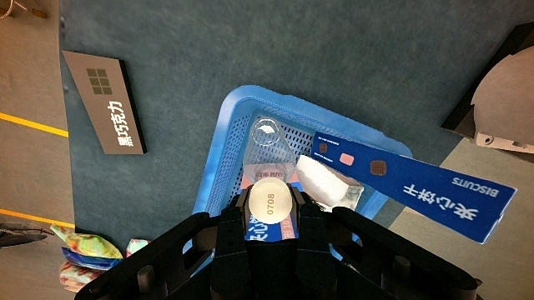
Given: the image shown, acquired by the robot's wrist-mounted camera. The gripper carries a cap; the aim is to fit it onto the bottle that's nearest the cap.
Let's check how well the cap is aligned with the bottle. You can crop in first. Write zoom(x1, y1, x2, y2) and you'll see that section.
zoom(230, 140, 330, 240)
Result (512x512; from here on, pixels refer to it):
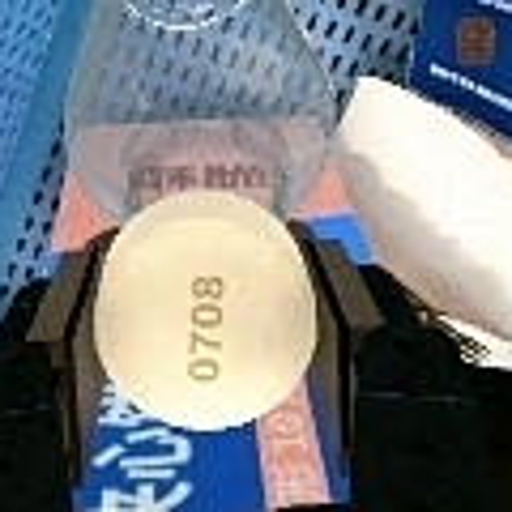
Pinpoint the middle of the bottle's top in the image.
(208, 215)
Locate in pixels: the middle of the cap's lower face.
(203, 284)
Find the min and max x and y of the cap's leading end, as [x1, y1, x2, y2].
[102, 187, 304, 378]
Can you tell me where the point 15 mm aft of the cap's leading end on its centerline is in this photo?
(205, 325)
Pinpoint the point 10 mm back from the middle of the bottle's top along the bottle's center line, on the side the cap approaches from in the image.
(211, 248)
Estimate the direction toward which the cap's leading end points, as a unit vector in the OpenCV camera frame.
[0.00, -0.16, 0.99]
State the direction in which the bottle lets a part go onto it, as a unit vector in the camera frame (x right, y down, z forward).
[-0.03, -0.37, 0.93]
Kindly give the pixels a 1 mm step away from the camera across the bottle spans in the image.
4.7
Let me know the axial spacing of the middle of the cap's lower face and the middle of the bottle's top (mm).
7.0 mm
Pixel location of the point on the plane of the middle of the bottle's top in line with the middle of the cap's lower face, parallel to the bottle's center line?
(202, 261)
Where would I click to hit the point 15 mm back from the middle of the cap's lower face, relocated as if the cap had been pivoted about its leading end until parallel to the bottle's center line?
(207, 343)
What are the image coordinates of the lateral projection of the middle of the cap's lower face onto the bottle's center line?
(210, 238)
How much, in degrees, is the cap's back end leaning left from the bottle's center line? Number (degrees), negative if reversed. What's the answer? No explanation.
0
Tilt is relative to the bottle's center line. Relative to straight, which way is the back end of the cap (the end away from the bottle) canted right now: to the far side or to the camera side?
Camera side
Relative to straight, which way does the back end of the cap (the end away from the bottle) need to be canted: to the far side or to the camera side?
Far side
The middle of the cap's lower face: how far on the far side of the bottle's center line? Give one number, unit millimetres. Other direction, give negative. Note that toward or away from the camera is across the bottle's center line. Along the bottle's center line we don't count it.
9.6
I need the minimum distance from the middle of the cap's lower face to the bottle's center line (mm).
9.8 mm
